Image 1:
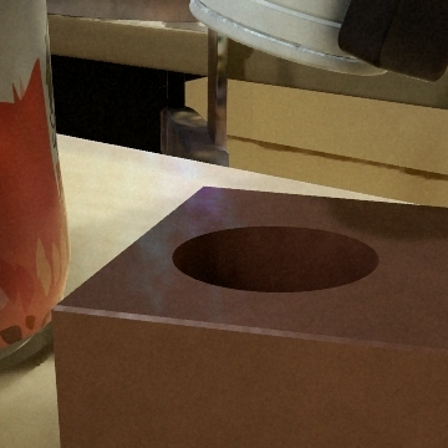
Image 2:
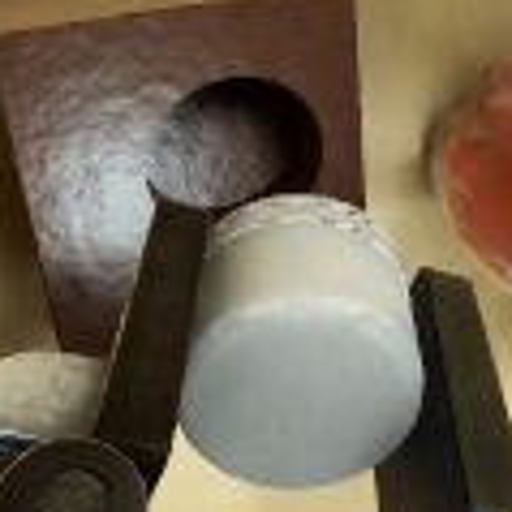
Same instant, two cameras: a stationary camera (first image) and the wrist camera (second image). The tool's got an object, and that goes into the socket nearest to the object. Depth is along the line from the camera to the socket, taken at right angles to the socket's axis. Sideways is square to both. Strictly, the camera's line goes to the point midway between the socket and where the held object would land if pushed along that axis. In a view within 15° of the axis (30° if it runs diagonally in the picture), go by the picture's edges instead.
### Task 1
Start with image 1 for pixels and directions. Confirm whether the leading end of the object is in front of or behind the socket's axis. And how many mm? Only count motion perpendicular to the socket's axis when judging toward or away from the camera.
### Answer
6 mm behind
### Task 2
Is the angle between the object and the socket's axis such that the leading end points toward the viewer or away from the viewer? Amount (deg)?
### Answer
4° away
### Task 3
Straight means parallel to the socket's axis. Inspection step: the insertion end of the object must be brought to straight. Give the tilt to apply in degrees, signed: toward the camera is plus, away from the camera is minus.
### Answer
4°
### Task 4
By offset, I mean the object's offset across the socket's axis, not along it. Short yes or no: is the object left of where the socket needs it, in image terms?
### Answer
No
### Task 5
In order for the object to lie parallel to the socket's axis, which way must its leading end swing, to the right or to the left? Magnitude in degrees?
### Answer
15° right
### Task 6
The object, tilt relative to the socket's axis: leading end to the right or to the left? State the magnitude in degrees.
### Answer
15° left
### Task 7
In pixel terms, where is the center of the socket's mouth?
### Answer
(276, 256)
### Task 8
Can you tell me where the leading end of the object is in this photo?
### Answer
(290, 39)
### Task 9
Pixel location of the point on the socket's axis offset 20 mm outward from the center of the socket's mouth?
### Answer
(277, 131)
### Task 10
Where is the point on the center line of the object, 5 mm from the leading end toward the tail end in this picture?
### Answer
(299, 7)
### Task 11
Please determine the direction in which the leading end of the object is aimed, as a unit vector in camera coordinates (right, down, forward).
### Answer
[-0.29, 0.87, 0.40]
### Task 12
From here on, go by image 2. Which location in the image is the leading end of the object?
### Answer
(294, 288)
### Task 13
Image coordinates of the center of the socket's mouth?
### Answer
(237, 162)
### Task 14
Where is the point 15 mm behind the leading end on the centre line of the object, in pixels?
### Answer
(298, 358)
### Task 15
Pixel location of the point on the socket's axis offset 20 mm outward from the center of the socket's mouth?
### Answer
(268, 211)
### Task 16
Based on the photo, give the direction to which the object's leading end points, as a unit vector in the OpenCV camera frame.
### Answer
[-0.05, -0.39, 0.92]
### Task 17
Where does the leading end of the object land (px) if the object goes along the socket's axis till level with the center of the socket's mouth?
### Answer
(239, 191)
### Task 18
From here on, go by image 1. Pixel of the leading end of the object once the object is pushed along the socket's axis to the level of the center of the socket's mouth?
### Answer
(287, 245)
